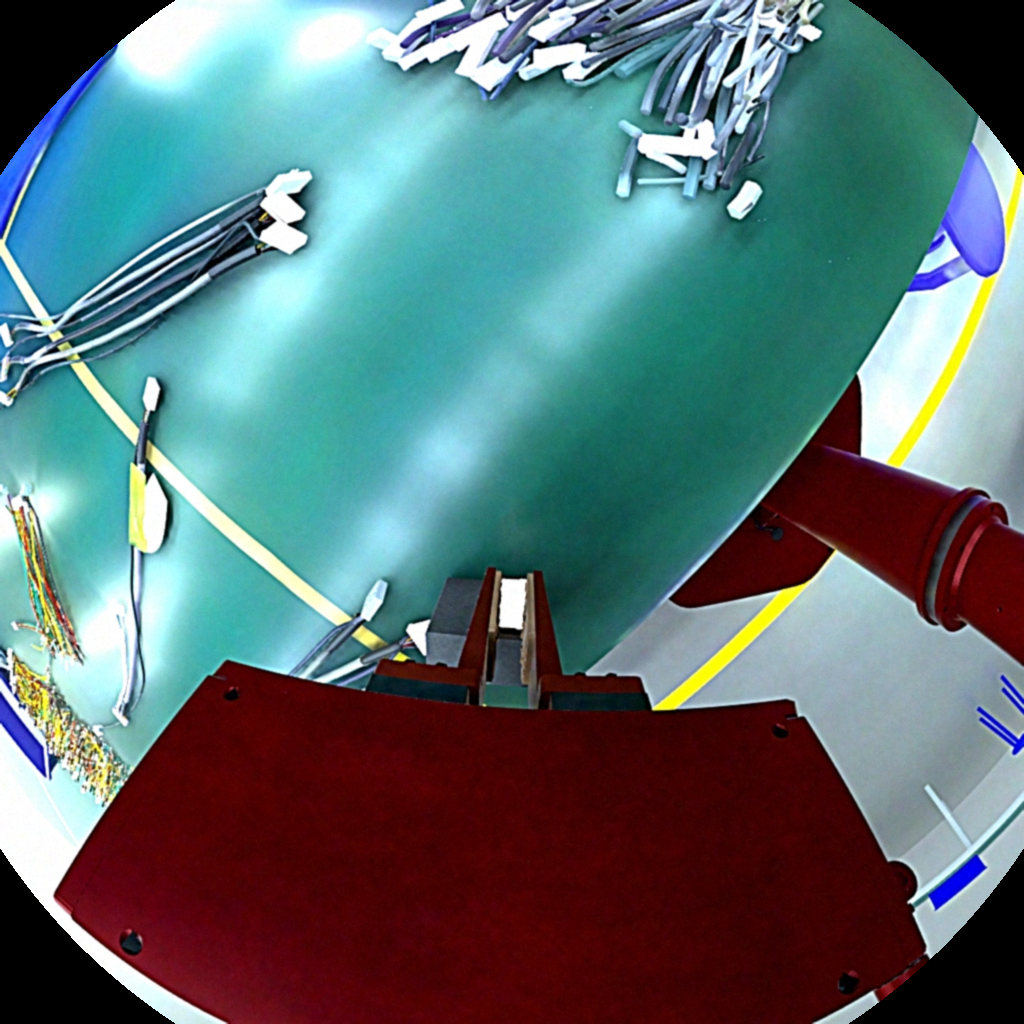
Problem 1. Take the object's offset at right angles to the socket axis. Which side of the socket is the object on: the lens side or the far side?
the far side

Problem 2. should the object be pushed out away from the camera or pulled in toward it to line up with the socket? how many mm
pulled in toward the camera, 2.1 mm

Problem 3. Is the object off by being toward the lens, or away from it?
Away from the lens, 2.1 mm.

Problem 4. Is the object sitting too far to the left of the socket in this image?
Yes

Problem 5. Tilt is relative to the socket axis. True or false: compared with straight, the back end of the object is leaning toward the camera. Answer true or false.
true
